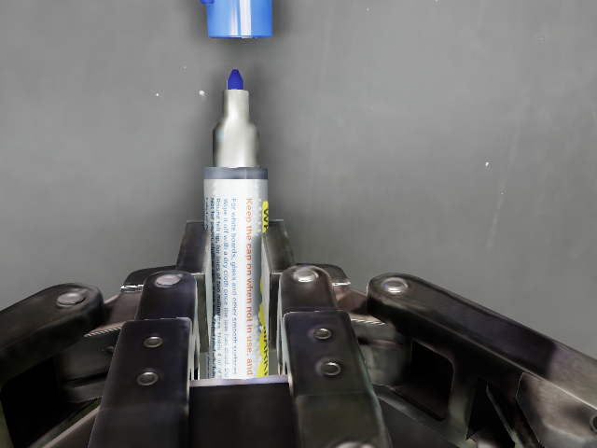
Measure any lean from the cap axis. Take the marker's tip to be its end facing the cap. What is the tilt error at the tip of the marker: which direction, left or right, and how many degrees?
Right, 2°
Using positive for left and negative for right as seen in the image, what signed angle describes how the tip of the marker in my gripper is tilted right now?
-2°
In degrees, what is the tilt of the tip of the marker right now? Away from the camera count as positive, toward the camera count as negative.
+14°
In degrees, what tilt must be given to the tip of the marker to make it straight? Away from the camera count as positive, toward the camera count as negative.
-14°
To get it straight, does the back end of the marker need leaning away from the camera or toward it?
Away from the camera
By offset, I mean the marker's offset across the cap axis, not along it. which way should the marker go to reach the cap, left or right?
right
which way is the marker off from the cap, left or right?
left
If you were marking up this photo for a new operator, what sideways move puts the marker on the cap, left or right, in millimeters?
Right, 1.8 mm
